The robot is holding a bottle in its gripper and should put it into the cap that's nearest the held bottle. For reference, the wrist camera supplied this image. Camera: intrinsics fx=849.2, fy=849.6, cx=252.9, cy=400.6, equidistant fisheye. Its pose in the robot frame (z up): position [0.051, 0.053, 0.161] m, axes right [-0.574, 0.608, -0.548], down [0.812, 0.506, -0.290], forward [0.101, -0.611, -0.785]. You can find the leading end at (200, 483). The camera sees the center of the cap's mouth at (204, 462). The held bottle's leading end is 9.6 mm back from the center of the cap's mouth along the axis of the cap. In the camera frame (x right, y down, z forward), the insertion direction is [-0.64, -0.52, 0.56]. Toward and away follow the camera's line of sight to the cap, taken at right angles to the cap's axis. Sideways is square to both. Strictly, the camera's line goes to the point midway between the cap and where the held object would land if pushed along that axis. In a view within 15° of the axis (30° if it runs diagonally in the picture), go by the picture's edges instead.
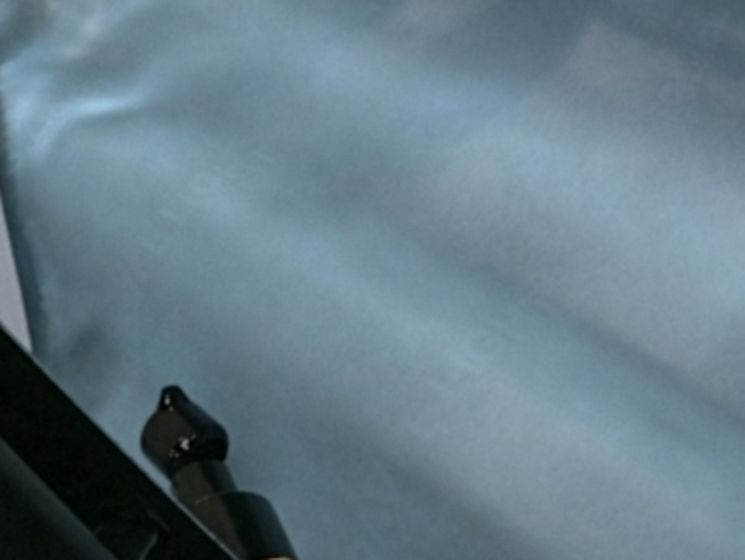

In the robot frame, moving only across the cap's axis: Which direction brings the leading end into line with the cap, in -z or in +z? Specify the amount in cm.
-z, 1.12 cm
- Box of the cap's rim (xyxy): [181, 438, 227, 486]

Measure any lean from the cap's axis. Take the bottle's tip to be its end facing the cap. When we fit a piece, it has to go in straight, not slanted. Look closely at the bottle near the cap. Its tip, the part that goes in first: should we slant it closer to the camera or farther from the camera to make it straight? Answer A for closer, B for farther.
A

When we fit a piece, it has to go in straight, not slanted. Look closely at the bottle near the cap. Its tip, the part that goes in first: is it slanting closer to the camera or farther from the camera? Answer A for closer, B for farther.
B

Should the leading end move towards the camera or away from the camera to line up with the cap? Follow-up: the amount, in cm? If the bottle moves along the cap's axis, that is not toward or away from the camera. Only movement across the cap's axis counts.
Away, 1.08 cm

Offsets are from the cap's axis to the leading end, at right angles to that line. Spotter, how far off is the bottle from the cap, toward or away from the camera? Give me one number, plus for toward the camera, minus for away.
+10.8 mm

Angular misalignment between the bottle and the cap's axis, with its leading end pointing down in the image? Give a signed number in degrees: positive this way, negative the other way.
-18

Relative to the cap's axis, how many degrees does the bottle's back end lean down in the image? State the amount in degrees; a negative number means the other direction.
18

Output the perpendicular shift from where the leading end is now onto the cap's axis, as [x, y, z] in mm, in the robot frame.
[-0.5, -0.6, -11.2]

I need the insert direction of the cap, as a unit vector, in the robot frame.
[0.00, -1.00, 0.06]
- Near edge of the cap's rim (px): (192, 450)
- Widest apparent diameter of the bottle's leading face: 66 px
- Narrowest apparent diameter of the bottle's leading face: 42 px
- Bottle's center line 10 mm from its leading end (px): (218, 526)

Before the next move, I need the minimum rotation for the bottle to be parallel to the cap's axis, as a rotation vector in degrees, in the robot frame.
[-13, 1, 16]
